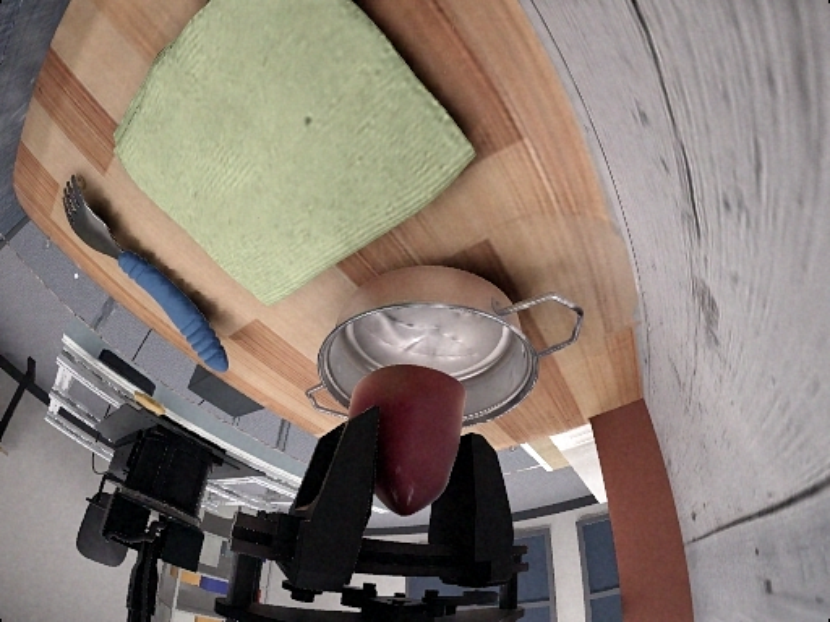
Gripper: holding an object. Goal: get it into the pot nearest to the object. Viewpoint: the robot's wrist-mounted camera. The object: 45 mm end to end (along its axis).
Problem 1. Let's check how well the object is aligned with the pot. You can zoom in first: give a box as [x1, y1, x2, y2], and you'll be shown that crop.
[180, 30, 670, 520]
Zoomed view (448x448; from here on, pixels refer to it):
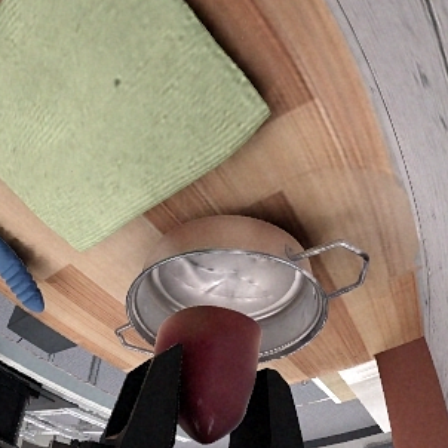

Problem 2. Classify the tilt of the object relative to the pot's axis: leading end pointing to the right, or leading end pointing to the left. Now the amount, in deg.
Left, 1°

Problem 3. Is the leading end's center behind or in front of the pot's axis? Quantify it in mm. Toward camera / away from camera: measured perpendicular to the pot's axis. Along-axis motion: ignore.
In front, 20.3 mm
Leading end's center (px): [209, 334]
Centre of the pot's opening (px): [225, 323]
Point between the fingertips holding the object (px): [210, 365]
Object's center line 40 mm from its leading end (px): [207, 434]

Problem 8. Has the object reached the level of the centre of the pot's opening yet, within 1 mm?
No
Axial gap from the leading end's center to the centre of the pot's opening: 18.6 mm
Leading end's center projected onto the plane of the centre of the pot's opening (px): [210, 297]
